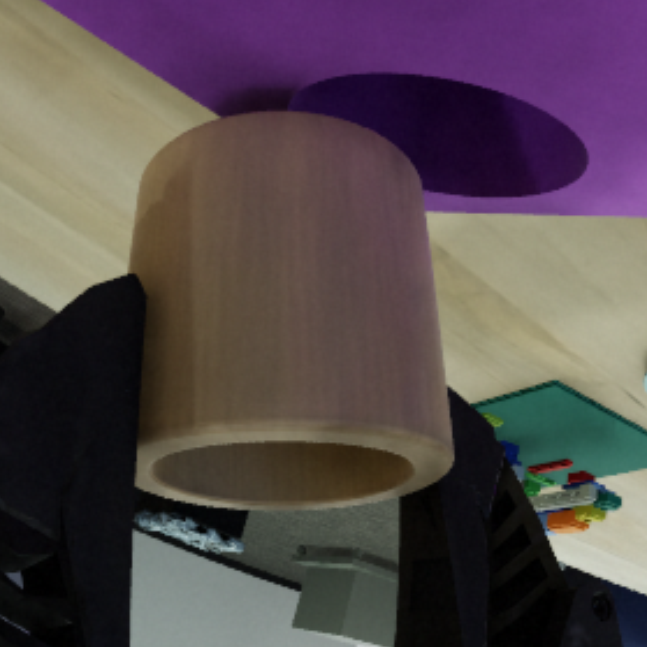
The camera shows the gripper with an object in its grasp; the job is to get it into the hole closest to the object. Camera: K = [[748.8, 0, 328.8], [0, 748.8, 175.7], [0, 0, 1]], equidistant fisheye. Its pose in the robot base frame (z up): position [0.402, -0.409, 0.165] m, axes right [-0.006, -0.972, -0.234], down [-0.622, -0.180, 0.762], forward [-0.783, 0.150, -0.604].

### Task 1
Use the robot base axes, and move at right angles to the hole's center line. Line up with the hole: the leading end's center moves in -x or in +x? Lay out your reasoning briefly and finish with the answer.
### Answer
Move right ≈ 28.2 mm, along [-0.11, -0.99, -0.04]
Move away from the camera ≈ -10.5 mm, along [-0.93, 0.12, -0.34]
x: 28.2 × -0.11 + -10.5 × -0.93 = 6.7 mm
So: +x
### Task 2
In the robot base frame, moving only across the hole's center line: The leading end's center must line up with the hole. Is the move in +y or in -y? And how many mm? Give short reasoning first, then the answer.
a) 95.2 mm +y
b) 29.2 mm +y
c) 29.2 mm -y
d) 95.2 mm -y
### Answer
Move right ≈ 28.2 mm, along [-0.11, -0.99, -0.04]
Move away from the camera ≈ -10.5 mm, along [-0.93, 0.12, -0.34]
y: 28.2 × -0.99 + -10.5 × 0.12 = -29.2 mm
So: c
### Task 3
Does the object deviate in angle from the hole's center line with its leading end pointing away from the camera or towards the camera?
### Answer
Away
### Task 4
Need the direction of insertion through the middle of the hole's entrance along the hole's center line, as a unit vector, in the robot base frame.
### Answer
[0.35, 0.00, -0.94]
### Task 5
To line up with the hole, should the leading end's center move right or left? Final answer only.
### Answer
Right
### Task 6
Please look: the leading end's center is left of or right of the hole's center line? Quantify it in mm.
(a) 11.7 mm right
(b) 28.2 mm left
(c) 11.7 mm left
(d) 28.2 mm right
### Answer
b
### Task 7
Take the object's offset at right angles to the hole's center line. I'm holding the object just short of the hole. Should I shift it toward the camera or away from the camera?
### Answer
I should shift it toward the camera.
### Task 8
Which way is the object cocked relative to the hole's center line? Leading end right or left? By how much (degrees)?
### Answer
Left, 13 degrees
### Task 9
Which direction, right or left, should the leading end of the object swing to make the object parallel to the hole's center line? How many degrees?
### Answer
Right, 13 degrees
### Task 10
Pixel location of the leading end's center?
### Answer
[280, 203]
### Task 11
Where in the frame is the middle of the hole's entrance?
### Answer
[436, 145]
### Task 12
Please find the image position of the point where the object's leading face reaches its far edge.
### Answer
[284, 273]
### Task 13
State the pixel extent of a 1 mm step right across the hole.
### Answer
5.0
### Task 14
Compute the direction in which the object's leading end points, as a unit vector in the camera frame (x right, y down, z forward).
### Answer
[-0.04, -0.80, 0.60]
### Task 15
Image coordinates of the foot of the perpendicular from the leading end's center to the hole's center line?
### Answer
[422, 220]
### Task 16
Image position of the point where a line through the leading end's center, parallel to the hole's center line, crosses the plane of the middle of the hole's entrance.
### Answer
[297, 133]
